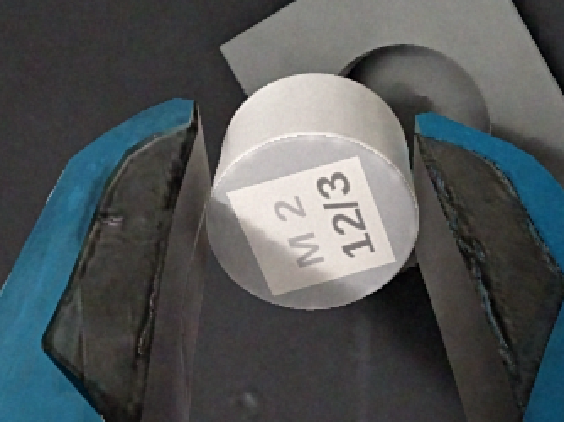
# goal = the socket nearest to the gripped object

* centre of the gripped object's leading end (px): (316, 158)
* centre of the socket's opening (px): (402, 131)
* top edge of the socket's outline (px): (403, 43)
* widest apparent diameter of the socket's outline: 174 px
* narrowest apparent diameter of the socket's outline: 169 px
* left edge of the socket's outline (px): (317, 129)
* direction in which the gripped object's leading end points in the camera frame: [-0.10, -0.40, 0.91]
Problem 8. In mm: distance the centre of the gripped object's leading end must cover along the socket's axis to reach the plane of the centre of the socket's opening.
Unclear from nearly end-on: about 8 to 25 mm. A look from the side would help.
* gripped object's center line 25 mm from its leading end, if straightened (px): (281, 187)
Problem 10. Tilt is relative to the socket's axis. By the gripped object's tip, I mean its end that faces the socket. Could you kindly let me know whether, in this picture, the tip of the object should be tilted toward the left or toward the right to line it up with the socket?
The tip should be tilted toward the right.
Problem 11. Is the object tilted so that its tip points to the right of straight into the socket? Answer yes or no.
no
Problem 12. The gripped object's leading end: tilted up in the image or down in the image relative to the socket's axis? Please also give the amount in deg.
up, 16.0 degrees
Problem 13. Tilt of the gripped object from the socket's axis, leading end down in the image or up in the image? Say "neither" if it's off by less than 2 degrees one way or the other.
up
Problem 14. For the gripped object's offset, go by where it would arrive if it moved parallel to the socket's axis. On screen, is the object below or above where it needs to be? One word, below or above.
below
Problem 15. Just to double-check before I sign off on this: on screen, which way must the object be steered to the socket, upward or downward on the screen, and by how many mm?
Upward, 3.2 mm
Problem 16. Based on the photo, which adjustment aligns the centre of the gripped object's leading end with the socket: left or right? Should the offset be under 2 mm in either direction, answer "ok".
right
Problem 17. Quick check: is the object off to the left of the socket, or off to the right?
It's off to the left.
